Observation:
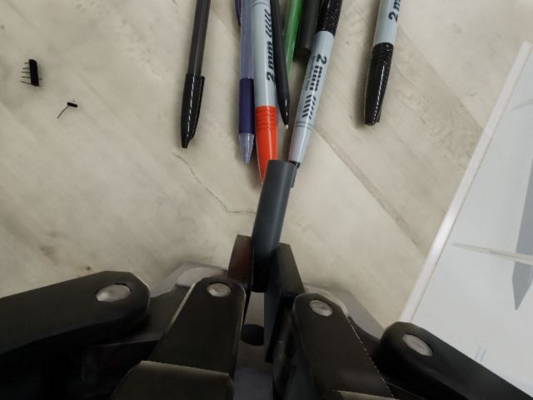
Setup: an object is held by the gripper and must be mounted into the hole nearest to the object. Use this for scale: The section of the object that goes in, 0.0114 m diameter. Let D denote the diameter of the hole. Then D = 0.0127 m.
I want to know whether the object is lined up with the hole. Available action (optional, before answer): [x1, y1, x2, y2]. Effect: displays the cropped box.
[130, 130, 370, 370]
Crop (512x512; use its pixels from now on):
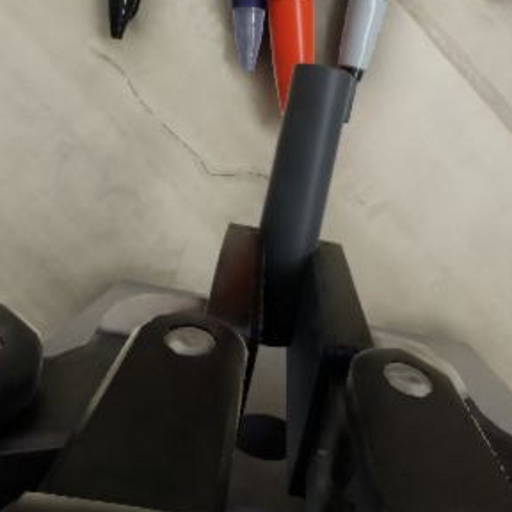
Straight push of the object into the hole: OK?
No. Shift the object 2.9 mm to the right and 5.1 mm toward the viewer. Then slide it straight in.
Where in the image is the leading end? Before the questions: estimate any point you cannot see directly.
(267, 334)
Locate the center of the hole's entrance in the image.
(264, 435)
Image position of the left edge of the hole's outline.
(229, 427)
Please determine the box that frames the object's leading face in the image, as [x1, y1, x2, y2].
[236, 321, 297, 348]
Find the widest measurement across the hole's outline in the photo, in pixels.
74 px
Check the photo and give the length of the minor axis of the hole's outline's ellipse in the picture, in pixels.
45 px
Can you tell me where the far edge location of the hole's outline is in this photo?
(268, 414)
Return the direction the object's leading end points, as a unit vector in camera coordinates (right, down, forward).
[-0.21, 0.98, 0.00]
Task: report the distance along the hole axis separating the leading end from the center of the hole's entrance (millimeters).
15.3 mm
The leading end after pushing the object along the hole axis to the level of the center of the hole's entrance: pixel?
(252, 415)
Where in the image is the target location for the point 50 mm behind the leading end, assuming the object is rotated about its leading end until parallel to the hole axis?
(317, 67)
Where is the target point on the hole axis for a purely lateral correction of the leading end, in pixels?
(281, 349)
